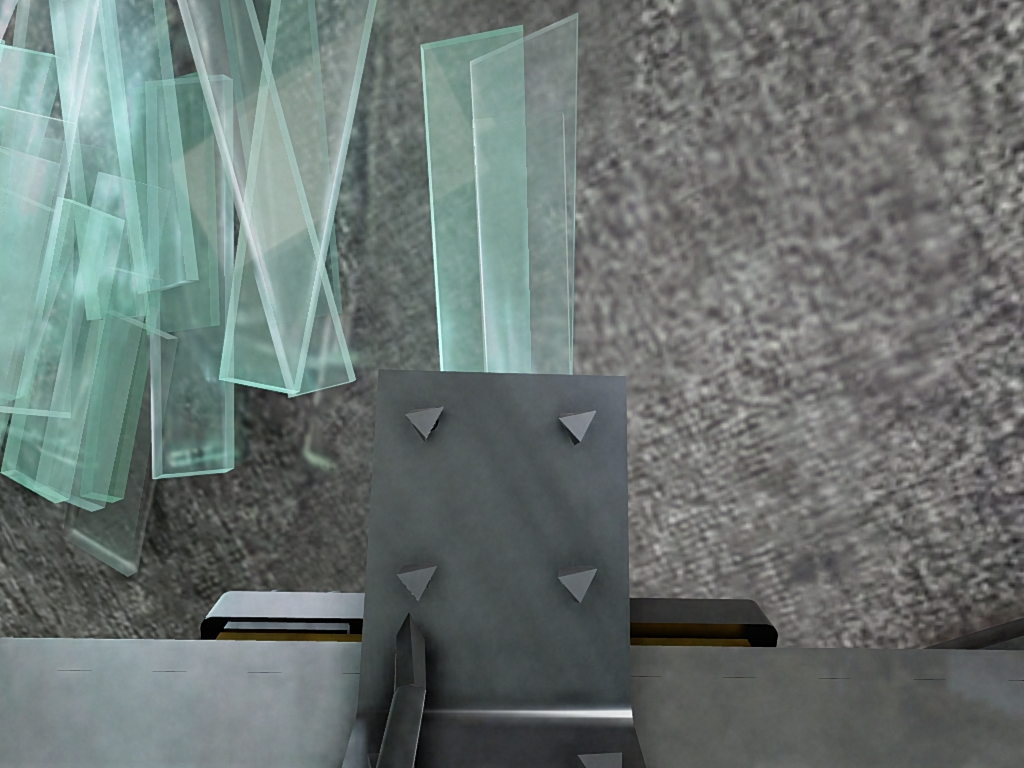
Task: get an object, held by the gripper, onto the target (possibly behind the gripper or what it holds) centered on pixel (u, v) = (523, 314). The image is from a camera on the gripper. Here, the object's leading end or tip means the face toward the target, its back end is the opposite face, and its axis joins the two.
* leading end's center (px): [486, 297]
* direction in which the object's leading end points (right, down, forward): [0.16, -0.13, 0.98]
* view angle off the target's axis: 9°
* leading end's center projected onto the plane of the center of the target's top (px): [494, 296]
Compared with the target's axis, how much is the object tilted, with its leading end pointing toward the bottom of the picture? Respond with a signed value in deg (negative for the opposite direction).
2
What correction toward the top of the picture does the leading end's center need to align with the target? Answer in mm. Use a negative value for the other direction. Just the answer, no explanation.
-4.6
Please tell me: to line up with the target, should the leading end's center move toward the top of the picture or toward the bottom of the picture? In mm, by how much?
down, 4.6 mm
